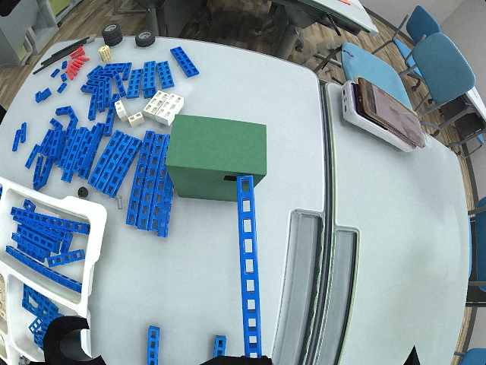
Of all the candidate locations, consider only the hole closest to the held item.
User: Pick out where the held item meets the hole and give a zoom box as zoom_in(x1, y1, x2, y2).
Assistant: zoom_in(210, 150, 310, 250)
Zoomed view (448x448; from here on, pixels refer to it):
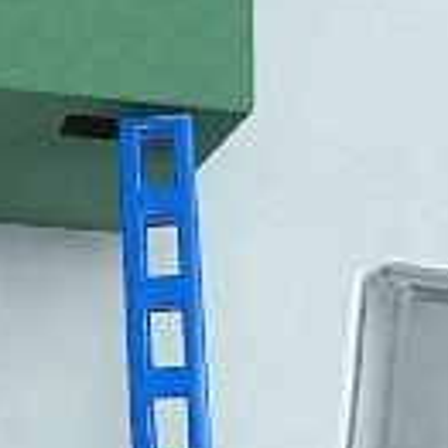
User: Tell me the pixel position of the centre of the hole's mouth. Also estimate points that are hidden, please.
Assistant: [105, 129]
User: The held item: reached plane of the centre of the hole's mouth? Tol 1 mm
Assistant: yes
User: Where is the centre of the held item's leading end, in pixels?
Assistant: [156, 124]
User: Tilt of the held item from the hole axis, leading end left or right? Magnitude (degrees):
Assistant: left, 5°
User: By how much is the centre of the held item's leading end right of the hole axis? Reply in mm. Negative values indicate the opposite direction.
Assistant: 7.0
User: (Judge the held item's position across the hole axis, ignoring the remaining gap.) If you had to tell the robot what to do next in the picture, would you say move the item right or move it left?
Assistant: I'd say move it left.
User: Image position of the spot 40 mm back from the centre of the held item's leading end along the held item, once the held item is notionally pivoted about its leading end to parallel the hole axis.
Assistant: [146, 423]
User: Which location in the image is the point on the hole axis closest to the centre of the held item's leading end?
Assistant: [104, 135]
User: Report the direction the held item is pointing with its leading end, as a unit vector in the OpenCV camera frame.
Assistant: [-0.05, -0.95, 0.30]
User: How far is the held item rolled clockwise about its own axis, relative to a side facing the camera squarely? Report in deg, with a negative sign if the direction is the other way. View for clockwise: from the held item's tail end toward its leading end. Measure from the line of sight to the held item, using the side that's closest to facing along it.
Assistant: -2
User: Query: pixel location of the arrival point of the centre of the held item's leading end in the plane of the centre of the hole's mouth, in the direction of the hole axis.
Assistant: [156, 118]
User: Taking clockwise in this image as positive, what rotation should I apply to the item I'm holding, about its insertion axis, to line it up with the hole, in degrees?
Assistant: +15°
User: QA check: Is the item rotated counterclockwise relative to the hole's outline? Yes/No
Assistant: Yes
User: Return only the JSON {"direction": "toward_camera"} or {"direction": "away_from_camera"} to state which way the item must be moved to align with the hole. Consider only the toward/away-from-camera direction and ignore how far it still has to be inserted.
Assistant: {"direction": "away_from_camera"}
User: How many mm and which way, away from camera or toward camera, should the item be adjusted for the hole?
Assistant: 5.6 mm away from the camera.
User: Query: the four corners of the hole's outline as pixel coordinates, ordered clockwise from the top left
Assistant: [67, 113], [154, 122], [140, 143], [58, 135]
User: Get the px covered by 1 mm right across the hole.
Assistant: 7.1
